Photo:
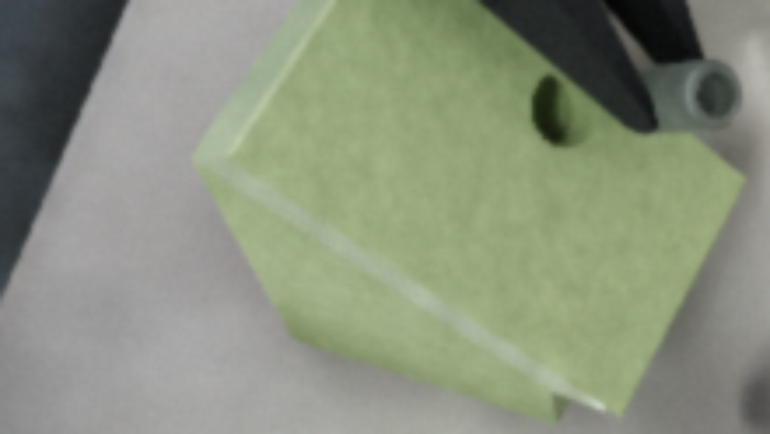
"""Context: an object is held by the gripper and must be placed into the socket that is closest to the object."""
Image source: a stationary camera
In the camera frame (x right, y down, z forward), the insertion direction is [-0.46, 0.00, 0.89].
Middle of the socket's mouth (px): (566, 108)
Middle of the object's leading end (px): (653, 100)
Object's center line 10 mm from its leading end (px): (695, 97)
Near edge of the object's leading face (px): (624, 102)
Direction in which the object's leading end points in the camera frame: [-0.47, -0.01, 0.88]
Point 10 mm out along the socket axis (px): (599, 105)
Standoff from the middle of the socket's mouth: 18.7 mm
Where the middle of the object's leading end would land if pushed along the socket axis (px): (587, 106)
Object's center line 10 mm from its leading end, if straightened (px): (694, 96)

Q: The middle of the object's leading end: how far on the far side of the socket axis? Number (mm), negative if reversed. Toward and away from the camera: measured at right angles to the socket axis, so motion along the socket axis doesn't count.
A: 3.8
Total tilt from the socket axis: 1°
